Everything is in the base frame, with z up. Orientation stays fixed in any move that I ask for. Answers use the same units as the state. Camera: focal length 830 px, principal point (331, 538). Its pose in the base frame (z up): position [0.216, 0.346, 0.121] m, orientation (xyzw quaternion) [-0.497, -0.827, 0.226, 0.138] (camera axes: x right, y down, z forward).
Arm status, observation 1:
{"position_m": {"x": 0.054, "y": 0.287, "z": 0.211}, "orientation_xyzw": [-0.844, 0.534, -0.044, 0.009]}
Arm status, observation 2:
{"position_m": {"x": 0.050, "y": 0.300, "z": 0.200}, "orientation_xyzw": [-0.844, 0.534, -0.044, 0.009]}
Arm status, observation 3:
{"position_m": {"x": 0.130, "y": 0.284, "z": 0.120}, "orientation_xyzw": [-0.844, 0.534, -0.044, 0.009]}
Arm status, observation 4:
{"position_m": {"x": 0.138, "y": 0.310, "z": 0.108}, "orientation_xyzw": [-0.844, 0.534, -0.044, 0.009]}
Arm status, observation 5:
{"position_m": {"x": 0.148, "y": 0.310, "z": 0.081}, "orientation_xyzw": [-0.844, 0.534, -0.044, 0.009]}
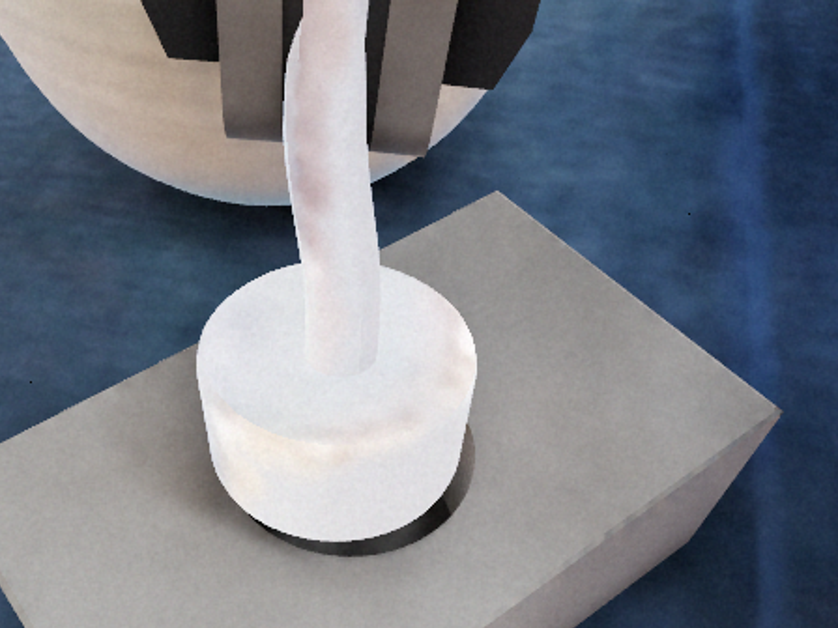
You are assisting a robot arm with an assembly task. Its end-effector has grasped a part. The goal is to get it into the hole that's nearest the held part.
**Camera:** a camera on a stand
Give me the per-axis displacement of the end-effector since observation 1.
{"x": 0.094, "y": 0.023, "z": -0.130}
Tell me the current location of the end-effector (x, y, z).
{"x": 0.148, "y": 0.310, "z": 0.081}
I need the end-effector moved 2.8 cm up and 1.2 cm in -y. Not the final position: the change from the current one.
{"x": 0.000, "y": -0.012, "z": 0.028}
